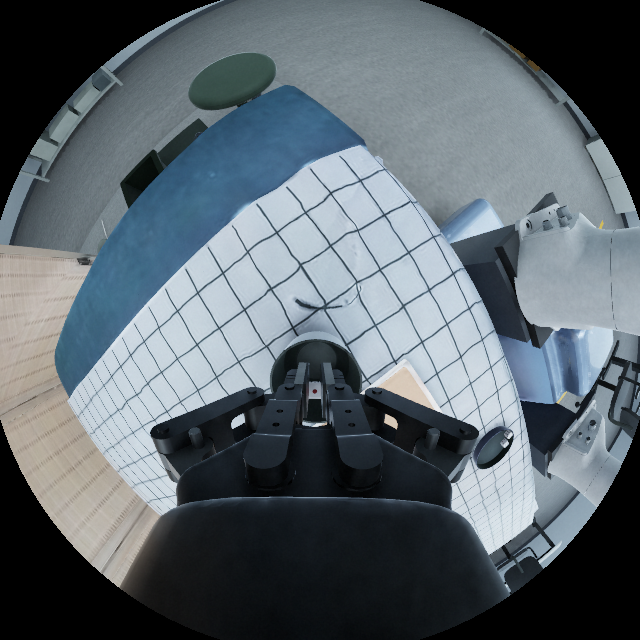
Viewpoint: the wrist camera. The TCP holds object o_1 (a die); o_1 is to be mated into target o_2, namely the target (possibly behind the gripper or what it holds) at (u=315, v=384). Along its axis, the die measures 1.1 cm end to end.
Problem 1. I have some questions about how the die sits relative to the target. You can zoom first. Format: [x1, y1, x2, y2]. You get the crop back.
[240, 320, 390, 470]
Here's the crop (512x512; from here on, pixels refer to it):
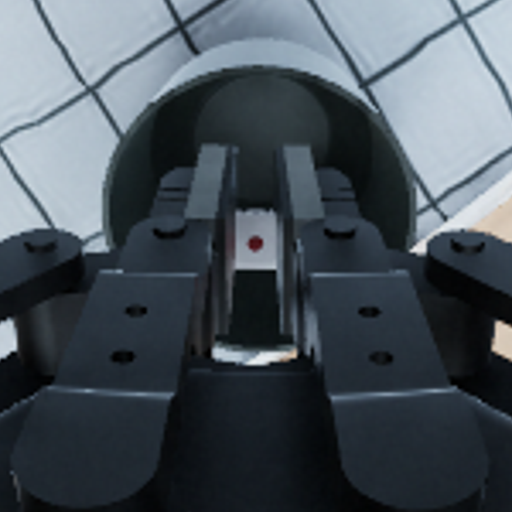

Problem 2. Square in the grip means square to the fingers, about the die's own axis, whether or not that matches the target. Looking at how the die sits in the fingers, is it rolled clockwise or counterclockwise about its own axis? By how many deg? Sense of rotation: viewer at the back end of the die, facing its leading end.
0°

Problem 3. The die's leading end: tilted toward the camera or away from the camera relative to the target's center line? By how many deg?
15° away

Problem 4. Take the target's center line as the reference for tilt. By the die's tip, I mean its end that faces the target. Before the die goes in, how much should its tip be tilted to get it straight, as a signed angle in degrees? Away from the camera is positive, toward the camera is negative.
-15°

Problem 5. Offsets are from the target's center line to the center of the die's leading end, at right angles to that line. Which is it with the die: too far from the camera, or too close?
Too close to the camera, 4.3 mm.

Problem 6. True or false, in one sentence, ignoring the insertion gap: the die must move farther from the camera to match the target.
True, it must move farther from the camera.

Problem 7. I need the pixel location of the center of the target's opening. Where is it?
[258, 220]

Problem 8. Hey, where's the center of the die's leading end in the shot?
[255, 234]

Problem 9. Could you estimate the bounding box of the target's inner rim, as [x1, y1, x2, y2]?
[108, 72, 409, 347]

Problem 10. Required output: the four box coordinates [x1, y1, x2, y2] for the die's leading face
[229, 209, 282, 259]

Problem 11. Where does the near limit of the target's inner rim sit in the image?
[264, 72]

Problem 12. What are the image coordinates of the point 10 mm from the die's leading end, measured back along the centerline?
[255, 242]

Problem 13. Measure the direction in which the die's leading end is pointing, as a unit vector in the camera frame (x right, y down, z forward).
[-0.01, 0.13, 0.99]

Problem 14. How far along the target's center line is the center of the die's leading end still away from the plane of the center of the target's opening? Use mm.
17.6 mm
